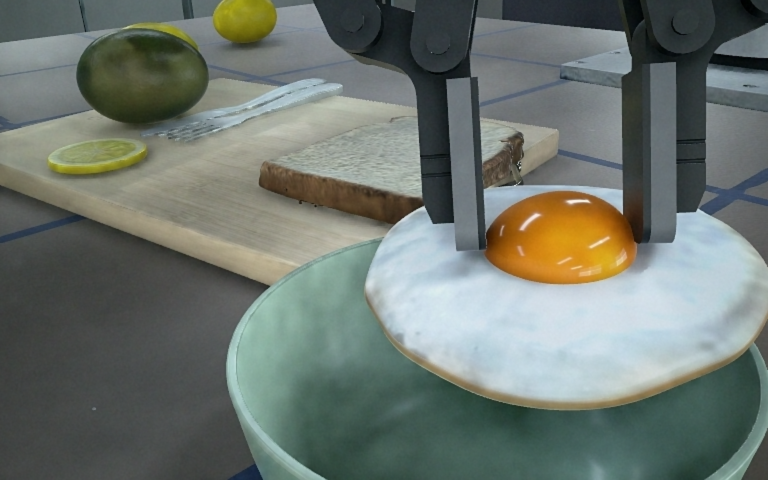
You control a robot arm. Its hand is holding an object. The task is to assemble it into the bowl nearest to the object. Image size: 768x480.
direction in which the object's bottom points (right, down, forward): [0.09, 0.88, 0.47]
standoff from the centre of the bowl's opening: 8.3 mm
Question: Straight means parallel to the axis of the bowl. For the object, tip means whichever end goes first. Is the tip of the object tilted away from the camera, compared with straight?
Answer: Yes
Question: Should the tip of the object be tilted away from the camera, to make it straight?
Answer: No
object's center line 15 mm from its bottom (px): (561, 223)
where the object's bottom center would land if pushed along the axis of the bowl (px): (557, 308)
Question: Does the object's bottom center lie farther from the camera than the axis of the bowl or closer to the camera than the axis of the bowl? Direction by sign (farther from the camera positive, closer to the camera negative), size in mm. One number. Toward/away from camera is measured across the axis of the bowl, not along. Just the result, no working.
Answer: 13.1
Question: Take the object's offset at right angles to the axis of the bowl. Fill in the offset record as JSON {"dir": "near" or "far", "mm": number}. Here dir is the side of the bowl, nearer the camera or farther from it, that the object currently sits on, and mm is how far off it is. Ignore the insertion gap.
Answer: {"dir": "far", "mm": 13.1}
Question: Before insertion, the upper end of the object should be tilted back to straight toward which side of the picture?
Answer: Right
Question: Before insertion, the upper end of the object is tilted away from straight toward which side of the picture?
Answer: Left
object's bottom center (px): (559, 278)
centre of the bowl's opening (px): (485, 331)
